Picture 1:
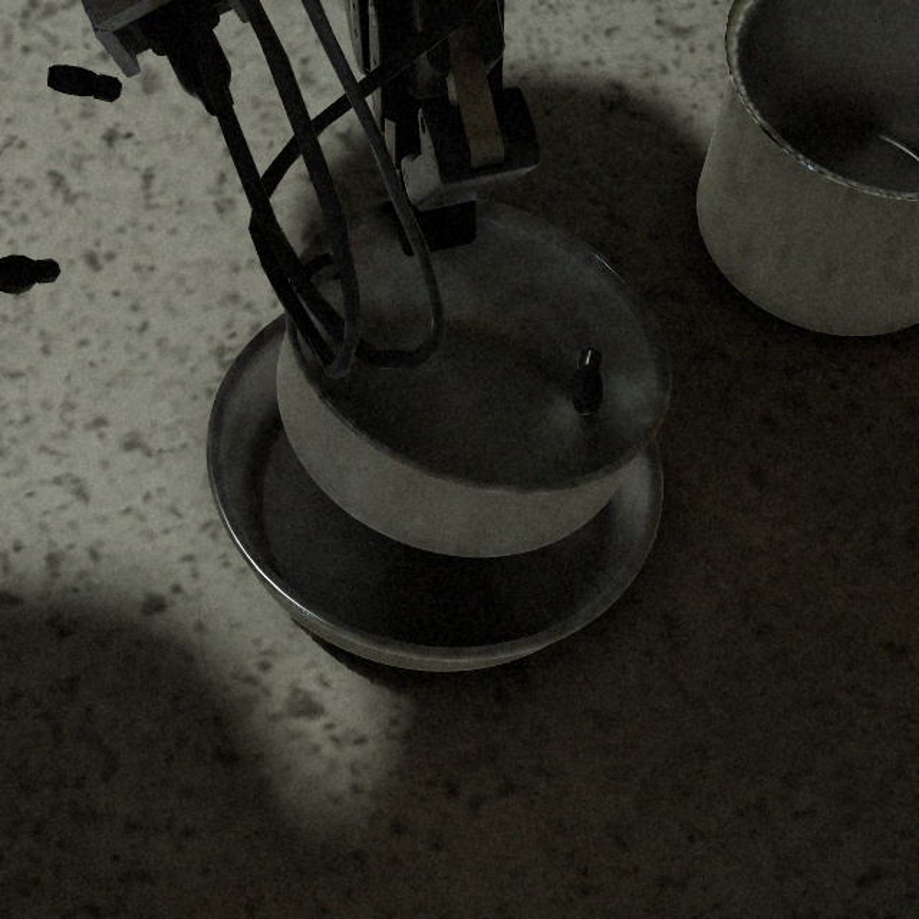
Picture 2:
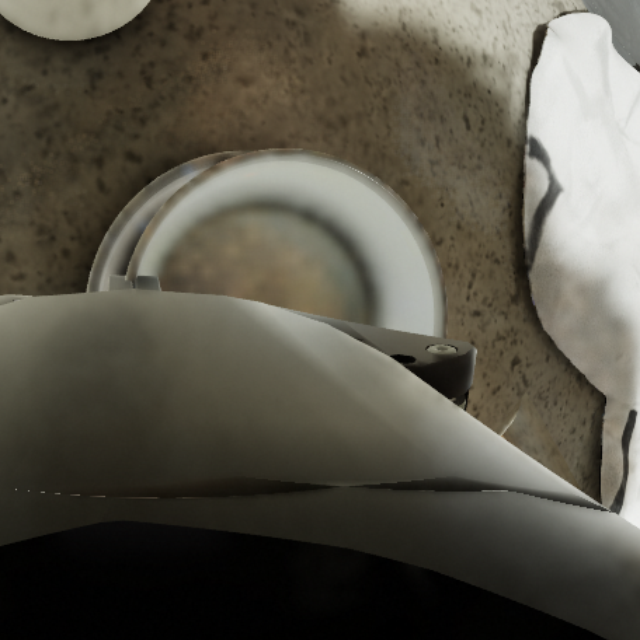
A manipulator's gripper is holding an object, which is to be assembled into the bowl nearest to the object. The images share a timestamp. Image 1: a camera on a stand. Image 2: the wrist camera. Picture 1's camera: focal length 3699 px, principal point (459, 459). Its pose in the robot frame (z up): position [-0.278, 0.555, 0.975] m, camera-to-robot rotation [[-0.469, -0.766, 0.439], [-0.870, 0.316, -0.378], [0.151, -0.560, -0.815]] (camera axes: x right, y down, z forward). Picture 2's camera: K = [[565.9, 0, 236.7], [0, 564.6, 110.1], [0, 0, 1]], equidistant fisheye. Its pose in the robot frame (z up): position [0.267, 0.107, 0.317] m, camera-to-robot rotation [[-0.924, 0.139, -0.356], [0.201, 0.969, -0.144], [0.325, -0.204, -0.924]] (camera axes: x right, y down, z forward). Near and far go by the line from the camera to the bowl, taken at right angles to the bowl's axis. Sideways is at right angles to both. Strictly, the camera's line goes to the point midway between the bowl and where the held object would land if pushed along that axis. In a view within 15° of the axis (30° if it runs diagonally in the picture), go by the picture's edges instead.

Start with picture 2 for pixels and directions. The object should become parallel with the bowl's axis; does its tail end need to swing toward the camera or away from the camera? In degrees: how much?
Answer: Away, 8°
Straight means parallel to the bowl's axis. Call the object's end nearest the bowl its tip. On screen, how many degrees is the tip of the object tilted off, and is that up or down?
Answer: 5°, down
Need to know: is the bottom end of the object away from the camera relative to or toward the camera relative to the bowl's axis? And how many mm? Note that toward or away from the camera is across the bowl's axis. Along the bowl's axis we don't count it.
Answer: Toward, 0.4 mm
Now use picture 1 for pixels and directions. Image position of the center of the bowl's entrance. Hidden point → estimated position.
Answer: (437, 460)
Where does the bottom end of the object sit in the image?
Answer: (442, 435)
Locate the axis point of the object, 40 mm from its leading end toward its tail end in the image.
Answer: (478, 342)
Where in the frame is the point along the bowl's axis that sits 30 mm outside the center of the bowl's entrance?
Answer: (452, 400)
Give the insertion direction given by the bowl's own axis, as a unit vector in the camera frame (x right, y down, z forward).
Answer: [-0.15, 0.56, 0.81]
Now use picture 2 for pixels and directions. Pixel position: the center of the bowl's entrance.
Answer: (253, 313)
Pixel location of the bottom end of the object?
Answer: (263, 316)
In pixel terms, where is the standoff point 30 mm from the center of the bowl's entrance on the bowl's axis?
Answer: (283, 323)
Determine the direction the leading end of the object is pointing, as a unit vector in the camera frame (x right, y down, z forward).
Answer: [-0.24, 0.34, 0.91]
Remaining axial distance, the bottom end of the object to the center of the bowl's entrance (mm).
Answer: 11.8 mm
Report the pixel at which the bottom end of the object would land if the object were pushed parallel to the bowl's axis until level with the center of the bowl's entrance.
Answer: (252, 313)
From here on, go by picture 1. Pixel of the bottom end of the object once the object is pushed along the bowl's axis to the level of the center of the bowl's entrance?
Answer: (436, 458)
